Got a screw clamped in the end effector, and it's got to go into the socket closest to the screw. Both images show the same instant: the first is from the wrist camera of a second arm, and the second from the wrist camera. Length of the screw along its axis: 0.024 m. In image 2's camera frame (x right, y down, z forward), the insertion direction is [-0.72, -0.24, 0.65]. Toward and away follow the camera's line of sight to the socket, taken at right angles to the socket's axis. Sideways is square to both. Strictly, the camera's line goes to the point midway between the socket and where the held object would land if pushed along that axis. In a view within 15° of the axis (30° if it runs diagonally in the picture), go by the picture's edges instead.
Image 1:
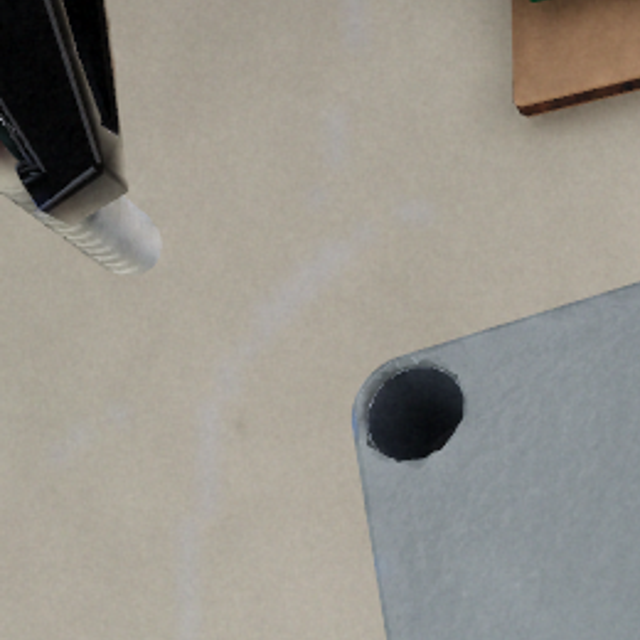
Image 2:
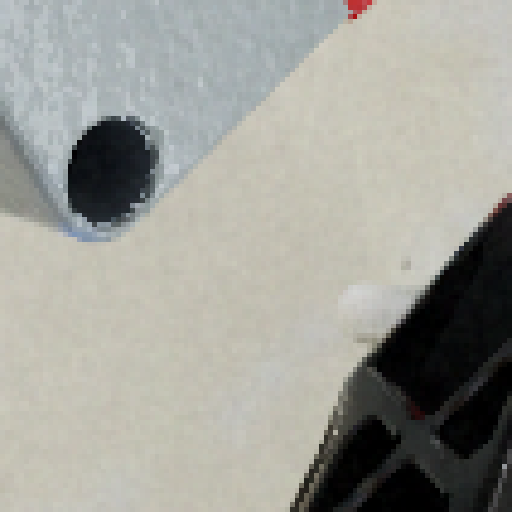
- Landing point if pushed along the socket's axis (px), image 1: [343, 425]
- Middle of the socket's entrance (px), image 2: [112, 172]
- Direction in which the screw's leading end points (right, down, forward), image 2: [-0.79, -0.05, 0.62]
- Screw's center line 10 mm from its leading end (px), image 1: [28, 166]
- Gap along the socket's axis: 22.8 mm

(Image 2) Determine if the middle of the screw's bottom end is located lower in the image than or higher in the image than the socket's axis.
Lower

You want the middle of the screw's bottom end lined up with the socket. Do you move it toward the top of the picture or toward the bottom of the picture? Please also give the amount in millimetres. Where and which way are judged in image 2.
3.6 mm up
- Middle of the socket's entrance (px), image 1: [412, 410]
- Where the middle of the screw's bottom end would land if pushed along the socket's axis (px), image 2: [138, 233]
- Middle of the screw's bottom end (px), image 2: [350, 312]
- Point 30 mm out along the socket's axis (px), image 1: [137, 150]

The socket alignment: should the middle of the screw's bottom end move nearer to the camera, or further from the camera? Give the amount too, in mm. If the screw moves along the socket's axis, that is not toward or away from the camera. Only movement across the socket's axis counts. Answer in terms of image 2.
4.6 mm nearer

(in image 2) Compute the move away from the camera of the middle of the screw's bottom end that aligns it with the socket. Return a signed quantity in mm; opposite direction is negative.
-4.6
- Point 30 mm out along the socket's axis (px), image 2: [401, 273]
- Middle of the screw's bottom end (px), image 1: [135, 249]
